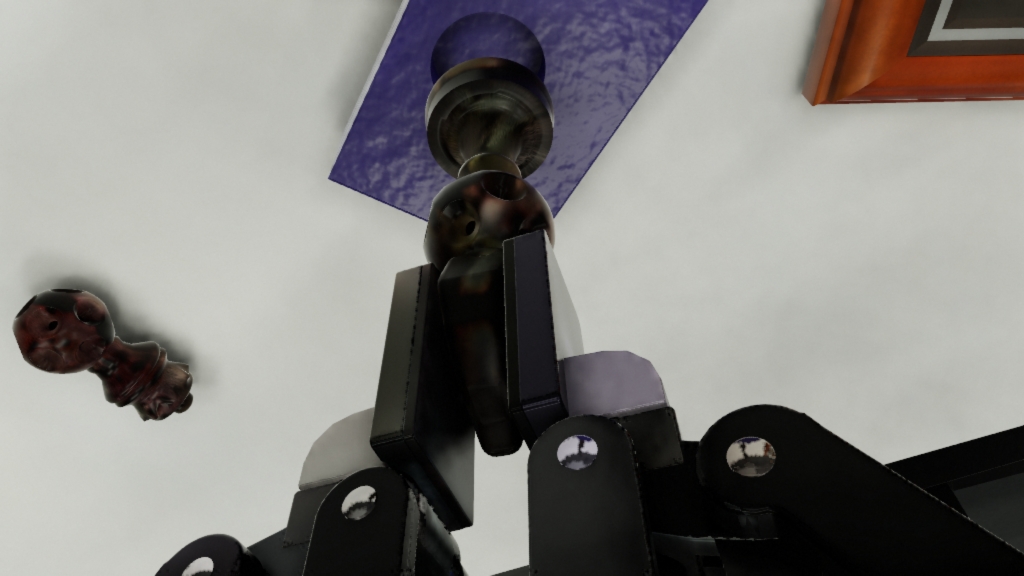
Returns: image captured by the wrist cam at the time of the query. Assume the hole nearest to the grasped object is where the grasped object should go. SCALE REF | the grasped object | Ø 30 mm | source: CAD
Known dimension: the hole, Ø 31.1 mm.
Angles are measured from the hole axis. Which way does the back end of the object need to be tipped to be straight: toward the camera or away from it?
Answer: The back end needs to be tipped toward the camera.
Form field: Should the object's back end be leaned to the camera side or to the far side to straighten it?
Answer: The back end should be leaned 5.2° to the camera side.
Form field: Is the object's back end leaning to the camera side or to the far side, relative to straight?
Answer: The back end leans 5.2° to the far side.
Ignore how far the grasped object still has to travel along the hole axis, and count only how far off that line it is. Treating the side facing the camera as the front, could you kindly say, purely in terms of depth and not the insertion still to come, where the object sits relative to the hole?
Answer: In front of it
